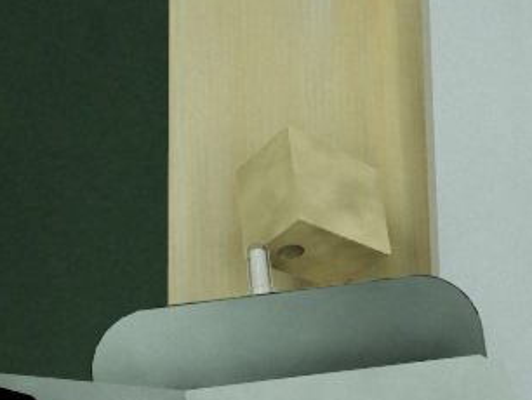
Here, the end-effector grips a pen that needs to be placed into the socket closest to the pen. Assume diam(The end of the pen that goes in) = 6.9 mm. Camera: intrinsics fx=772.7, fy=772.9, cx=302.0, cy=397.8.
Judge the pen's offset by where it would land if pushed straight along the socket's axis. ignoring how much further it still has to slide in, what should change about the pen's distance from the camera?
make it farther
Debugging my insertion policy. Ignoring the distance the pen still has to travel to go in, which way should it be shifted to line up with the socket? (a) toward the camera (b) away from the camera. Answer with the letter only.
b
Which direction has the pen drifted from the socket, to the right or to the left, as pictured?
It has drifted to the left.
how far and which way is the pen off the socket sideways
10.0 mm left
